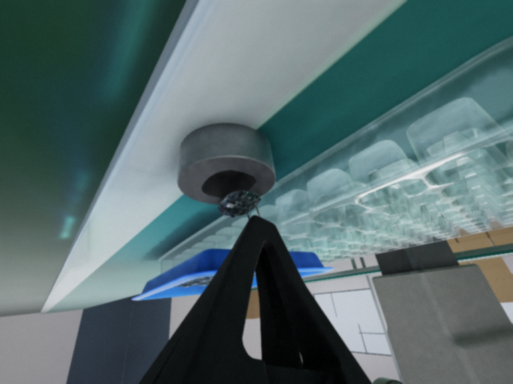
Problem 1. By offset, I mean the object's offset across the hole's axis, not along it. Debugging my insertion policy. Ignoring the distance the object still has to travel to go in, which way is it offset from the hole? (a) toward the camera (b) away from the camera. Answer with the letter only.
b
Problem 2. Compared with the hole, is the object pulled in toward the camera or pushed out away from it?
Pushed out
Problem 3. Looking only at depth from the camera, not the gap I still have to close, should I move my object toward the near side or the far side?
Toward the near side.
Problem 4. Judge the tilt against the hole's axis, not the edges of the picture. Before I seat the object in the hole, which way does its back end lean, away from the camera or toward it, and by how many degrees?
Toward the camera, by 8.5 degrees.
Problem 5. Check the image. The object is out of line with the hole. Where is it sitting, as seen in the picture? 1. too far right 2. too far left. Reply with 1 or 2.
1
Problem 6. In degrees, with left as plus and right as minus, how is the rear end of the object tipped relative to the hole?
-4.7°
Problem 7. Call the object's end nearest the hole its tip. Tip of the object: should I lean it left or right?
Right.
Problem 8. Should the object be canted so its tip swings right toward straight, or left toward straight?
Right
